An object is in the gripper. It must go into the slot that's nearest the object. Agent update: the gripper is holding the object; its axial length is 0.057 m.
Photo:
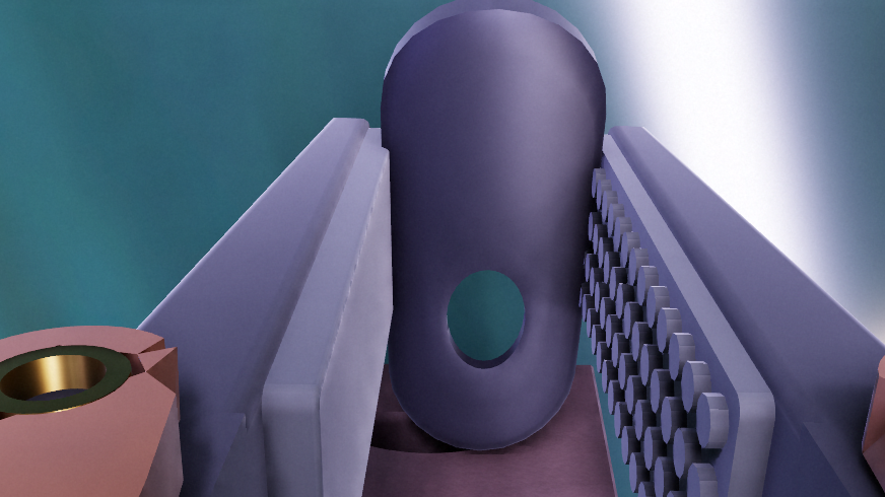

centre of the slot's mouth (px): (430, 431)
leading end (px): (479, 438)
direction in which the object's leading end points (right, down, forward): [-0.04, 0.83, 0.55]
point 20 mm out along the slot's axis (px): (429, 306)
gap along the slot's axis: 1 mm
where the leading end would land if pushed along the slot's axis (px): (479, 444)

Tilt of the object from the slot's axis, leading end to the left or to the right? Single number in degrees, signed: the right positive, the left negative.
-0.7

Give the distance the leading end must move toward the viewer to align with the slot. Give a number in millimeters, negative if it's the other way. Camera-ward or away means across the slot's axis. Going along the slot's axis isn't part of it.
-2

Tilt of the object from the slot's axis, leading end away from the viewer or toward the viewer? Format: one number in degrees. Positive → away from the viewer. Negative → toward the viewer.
1.2
